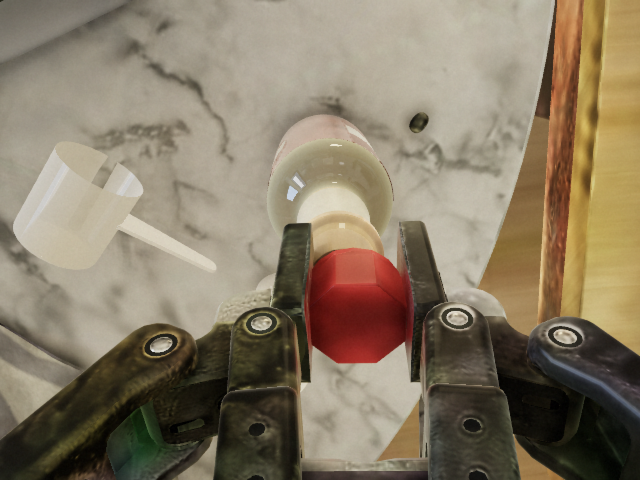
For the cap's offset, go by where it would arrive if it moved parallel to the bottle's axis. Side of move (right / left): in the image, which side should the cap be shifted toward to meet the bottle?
Left
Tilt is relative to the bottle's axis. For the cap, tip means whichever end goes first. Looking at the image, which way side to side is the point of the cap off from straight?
Right
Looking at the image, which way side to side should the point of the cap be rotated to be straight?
Left
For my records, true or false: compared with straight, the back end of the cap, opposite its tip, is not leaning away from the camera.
False
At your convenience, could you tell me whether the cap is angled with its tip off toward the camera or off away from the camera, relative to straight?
Toward
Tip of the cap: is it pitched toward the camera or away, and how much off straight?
Toward, 13.0°
